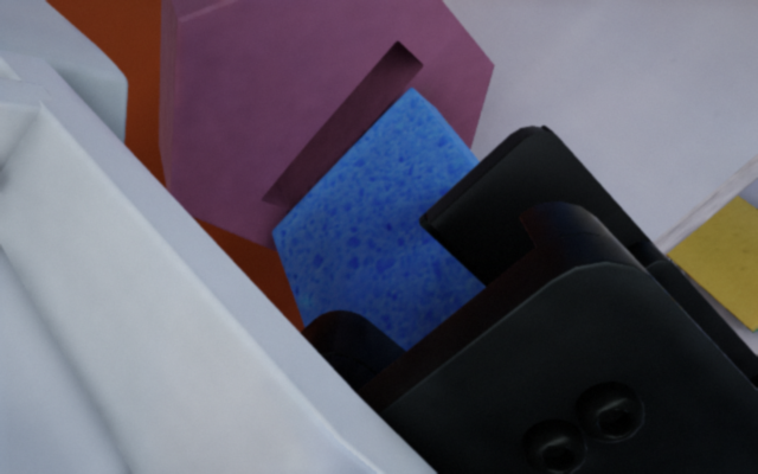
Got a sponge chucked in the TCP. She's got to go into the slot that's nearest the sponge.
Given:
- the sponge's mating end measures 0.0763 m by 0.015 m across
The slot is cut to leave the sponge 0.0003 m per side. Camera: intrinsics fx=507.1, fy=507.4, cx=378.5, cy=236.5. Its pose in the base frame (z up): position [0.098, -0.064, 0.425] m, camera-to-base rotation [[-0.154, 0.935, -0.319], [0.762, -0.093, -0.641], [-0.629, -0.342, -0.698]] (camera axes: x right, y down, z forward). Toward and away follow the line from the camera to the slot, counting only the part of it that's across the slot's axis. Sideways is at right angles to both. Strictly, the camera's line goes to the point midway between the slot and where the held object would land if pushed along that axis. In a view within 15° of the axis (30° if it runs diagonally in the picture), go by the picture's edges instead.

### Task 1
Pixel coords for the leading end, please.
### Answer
(347, 170)
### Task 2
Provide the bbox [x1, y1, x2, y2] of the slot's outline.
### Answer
[259, 38, 424, 213]
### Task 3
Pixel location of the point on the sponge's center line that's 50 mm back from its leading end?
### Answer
(399, 269)
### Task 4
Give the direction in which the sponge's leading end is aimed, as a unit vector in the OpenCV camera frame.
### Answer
[-0.36, -0.69, 0.63]
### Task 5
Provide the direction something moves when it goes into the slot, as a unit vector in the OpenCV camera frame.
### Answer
[-0.38, -0.64, 0.66]
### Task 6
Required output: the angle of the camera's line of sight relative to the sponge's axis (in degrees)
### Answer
43°
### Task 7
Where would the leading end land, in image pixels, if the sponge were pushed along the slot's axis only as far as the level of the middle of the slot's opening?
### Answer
(339, 156)
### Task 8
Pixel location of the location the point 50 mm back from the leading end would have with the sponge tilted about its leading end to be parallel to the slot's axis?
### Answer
(403, 262)
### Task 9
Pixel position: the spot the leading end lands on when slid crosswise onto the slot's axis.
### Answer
(348, 147)
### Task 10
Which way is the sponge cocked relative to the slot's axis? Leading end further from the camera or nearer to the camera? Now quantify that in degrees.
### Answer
nearer, 2°
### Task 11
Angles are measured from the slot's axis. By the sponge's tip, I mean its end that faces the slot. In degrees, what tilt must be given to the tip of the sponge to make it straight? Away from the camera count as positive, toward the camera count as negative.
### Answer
+2°
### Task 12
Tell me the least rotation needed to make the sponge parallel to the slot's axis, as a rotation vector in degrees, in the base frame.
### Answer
[1, -1, 3]
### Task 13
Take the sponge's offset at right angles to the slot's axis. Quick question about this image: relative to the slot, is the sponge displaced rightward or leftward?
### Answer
It's displaced leftward.
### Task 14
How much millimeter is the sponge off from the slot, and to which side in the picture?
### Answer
4.5 mm to the left
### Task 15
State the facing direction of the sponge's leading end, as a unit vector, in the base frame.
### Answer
[-0.79, -0.61, 0.02]
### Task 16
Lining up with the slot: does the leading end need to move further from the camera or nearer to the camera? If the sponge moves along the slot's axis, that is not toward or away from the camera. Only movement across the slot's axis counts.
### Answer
nearer
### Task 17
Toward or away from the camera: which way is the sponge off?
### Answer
Away from the camera
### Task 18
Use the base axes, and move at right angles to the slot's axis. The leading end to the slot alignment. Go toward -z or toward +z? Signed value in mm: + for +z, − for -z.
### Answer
6.8
